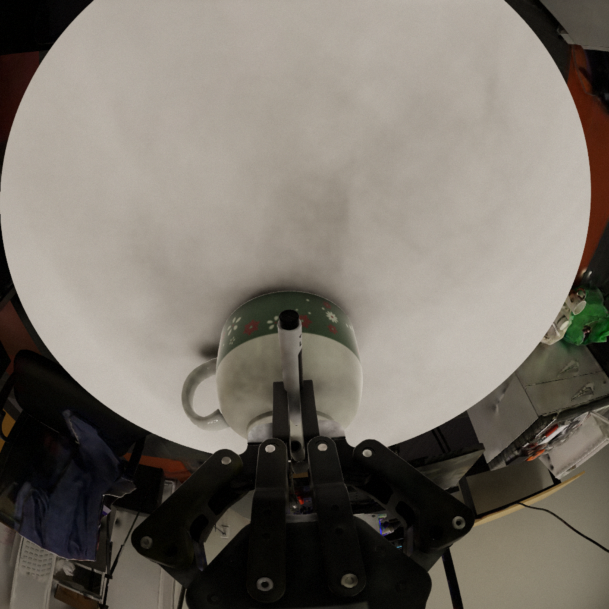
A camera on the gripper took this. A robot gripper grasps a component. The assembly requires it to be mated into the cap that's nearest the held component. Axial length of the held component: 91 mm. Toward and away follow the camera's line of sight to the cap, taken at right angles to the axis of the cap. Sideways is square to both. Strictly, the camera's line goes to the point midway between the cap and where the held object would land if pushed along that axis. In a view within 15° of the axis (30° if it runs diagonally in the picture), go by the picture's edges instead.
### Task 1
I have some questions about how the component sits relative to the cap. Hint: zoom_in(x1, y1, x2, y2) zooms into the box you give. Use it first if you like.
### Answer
zoom_in(250, 400, 350, 500)
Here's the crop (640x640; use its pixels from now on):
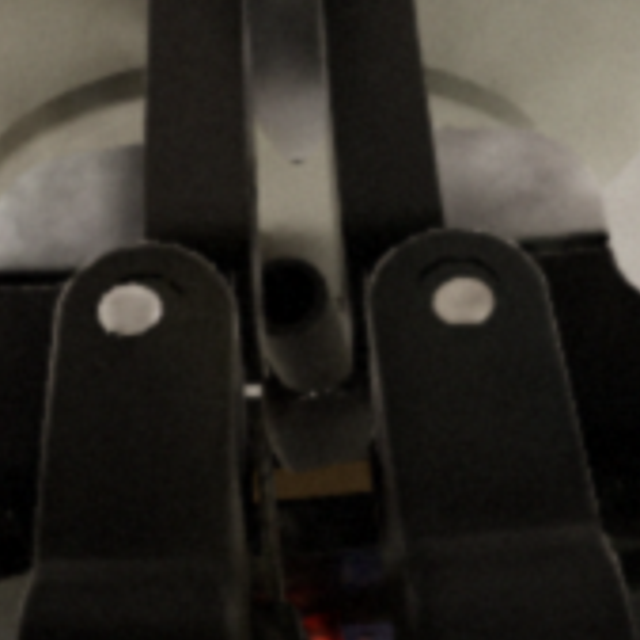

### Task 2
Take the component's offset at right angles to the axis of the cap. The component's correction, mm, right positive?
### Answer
-7.3 mm

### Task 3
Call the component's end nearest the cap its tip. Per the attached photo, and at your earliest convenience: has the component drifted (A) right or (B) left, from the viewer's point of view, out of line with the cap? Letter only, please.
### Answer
A

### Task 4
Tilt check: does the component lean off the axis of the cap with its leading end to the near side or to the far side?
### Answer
Far side

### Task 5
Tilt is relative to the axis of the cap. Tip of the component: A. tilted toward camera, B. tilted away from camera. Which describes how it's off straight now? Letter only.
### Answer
B

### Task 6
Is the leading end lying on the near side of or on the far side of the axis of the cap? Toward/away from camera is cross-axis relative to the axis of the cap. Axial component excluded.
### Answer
Near side

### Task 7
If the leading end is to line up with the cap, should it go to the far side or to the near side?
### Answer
Far side

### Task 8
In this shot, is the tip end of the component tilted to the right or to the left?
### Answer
It's tilted to the left.

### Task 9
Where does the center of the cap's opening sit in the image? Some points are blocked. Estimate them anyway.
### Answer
[283, 295]

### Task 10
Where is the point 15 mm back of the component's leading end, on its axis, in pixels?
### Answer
[291, 86]

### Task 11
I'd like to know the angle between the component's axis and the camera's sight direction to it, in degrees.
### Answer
28

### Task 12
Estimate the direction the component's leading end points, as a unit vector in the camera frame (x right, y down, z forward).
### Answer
[0.01, 0.77, 0.63]

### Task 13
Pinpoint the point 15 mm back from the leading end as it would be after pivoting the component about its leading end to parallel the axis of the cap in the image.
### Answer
[264, 86]

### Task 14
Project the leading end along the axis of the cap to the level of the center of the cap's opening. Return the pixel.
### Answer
[357, 298]

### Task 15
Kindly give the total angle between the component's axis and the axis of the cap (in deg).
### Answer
9
